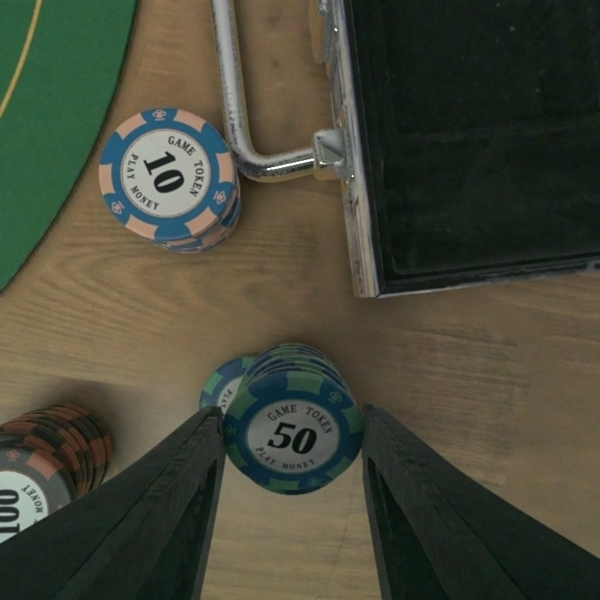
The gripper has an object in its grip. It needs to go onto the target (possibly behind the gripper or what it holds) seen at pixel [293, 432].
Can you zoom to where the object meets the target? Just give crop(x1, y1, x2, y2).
crop(170, 290, 410, 530)
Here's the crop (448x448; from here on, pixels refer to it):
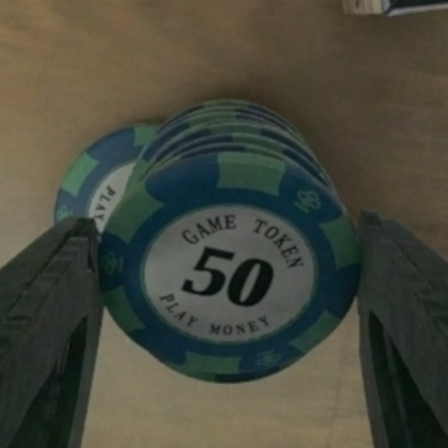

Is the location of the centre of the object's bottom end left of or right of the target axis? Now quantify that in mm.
left, 0.1 mm

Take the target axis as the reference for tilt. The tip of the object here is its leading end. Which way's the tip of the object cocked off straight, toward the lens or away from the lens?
Toward

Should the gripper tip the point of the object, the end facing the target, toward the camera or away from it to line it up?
Away from it

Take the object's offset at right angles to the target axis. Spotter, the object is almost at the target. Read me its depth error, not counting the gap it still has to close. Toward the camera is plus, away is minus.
+3.8 mm

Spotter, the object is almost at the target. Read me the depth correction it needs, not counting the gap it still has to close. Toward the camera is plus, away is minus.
-3.8 mm
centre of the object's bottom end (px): (229, 261)
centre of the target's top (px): (230, 266)
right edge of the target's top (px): (350, 263)
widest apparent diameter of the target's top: 242 px
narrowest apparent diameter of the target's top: 237 px
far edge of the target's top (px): (231, 387)
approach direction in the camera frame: [-0.03, 0.00, 1.00]
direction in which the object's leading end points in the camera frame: [-0.02, -0.34, 0.94]
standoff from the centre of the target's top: 7.2 mm
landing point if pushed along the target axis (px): (229, 243)
